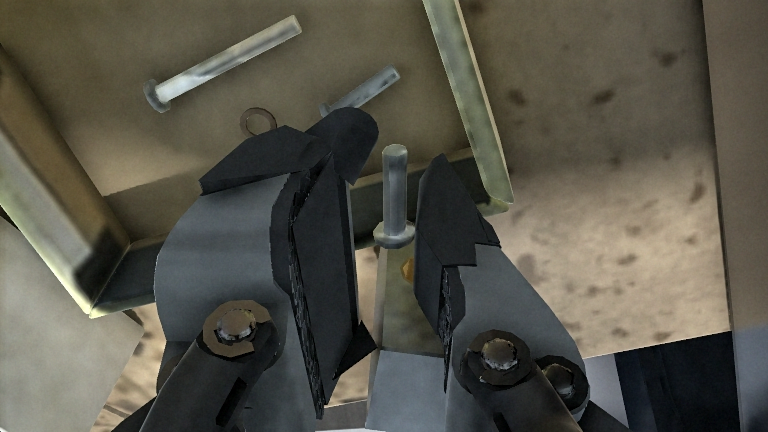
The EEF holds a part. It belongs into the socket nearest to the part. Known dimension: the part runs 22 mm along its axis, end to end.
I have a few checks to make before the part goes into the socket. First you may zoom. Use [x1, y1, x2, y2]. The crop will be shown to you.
[280, 110, 500, 330]
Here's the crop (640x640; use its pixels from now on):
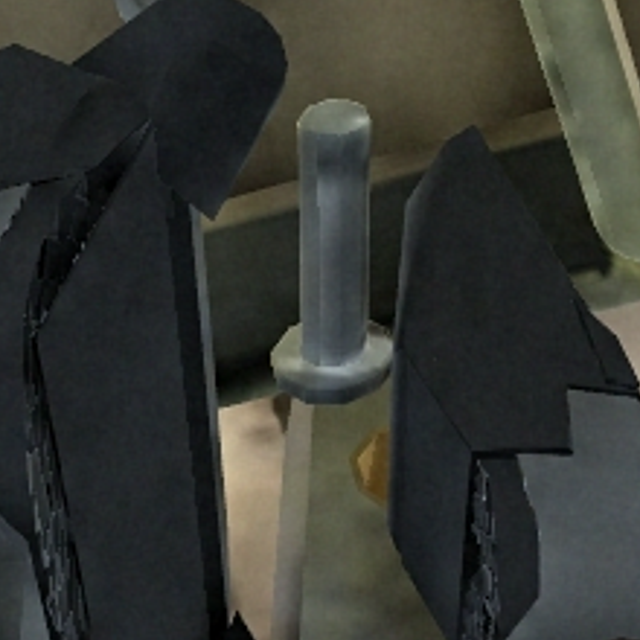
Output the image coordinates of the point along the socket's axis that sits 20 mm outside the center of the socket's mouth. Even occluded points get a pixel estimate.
(481, 264)
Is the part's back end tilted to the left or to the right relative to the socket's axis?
left
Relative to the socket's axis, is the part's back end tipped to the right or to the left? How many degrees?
left, 8°
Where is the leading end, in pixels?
(334, 367)
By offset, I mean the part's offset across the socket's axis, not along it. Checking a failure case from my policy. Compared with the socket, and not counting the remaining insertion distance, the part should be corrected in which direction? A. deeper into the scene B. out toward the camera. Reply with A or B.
A
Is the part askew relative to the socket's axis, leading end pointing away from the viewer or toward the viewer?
away
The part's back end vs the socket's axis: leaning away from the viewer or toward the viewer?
toward
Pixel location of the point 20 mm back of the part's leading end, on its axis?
(334, 150)
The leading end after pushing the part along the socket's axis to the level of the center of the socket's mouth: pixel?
(314, 473)
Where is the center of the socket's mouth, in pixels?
(432, 469)
